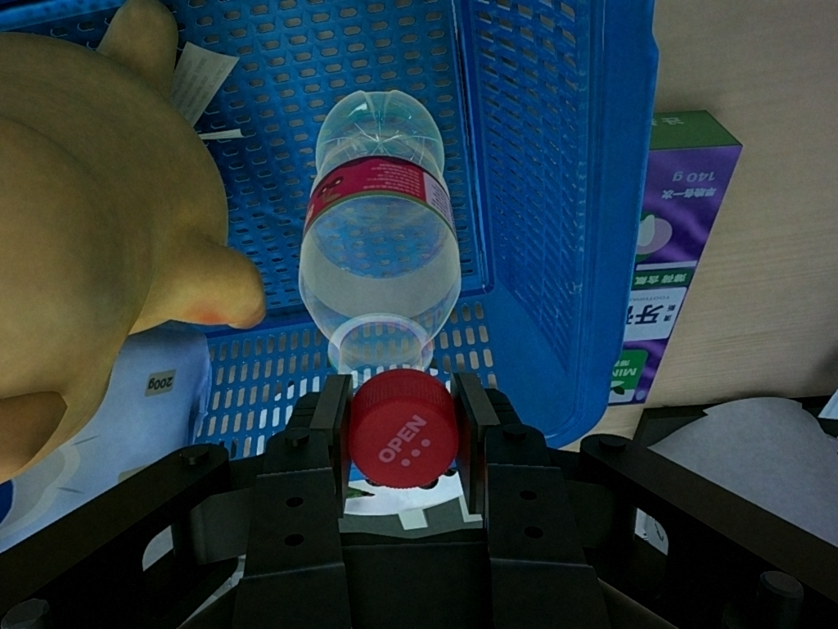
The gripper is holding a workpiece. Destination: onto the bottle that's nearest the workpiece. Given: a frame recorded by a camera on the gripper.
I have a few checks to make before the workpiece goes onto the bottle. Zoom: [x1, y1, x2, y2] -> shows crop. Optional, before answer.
[250, 270, 510, 530]
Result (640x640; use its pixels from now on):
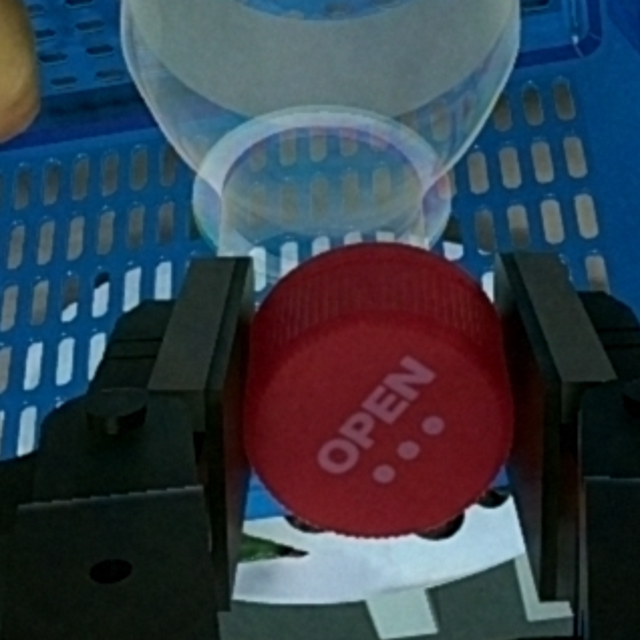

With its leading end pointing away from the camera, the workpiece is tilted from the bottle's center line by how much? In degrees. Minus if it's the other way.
20
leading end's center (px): [376, 354]
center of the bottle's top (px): [322, 207]
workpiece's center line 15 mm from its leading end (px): [379, 435]
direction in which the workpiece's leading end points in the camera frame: [-0.05, -0.39, 0.92]
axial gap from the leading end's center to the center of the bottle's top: 22.7 mm
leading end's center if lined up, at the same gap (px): [322, 356]
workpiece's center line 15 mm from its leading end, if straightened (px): [380, 471]
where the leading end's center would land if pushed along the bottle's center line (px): [370, 206]
